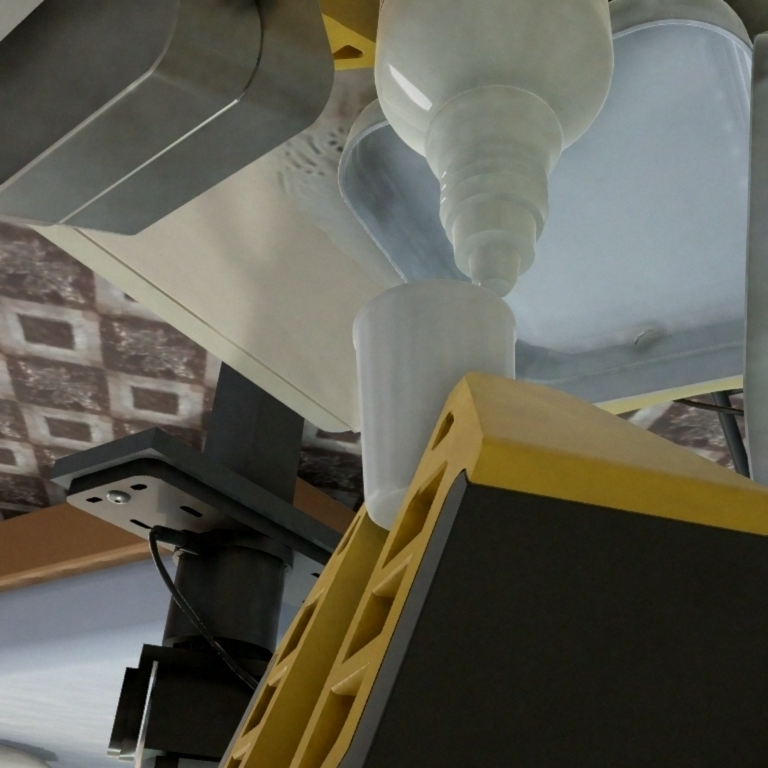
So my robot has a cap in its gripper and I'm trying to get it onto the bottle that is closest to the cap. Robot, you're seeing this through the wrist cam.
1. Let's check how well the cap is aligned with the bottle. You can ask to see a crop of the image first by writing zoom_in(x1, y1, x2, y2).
zoom_in(330, 230, 600, 500)
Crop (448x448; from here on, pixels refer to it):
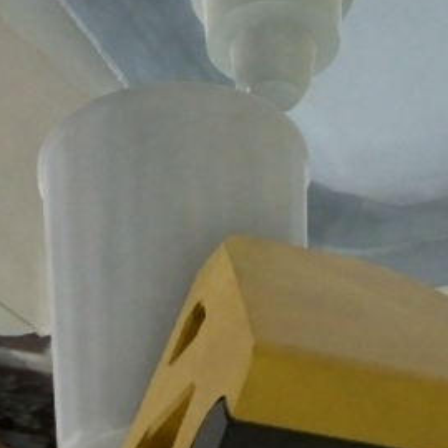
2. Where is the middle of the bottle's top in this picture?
(273, 97)
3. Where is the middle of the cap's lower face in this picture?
(173, 163)
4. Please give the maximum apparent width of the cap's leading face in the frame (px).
272 px
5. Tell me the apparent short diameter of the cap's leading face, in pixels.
157 px
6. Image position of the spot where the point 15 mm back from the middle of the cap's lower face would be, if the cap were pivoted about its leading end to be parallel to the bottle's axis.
(166, 305)
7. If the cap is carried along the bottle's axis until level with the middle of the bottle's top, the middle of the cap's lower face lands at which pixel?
(176, 93)
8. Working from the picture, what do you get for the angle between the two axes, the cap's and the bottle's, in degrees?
4°
